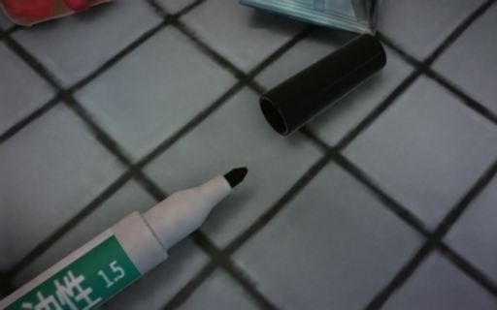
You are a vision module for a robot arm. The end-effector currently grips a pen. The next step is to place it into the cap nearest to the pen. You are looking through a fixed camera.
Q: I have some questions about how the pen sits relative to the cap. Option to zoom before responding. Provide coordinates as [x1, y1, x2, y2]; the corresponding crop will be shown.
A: [150, 40, 380, 270]
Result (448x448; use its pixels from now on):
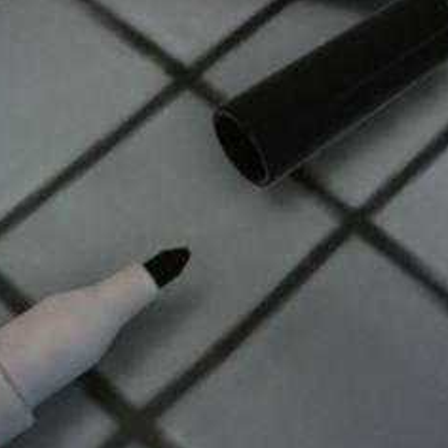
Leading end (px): (187, 251)
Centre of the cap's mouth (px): (240, 148)
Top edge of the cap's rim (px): (218, 116)
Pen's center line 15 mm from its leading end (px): (103, 309)
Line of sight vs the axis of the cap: 69 degrees

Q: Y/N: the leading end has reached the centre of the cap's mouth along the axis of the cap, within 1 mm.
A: No
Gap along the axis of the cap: 17.6 mm
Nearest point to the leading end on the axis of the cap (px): (148, 208)
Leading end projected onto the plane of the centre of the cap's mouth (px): (281, 187)

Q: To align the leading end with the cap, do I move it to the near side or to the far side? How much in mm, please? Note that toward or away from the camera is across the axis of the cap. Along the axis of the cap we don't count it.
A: 5.5 mm to the far side

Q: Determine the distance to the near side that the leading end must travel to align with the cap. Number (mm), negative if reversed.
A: -5.5
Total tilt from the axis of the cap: 1 degree
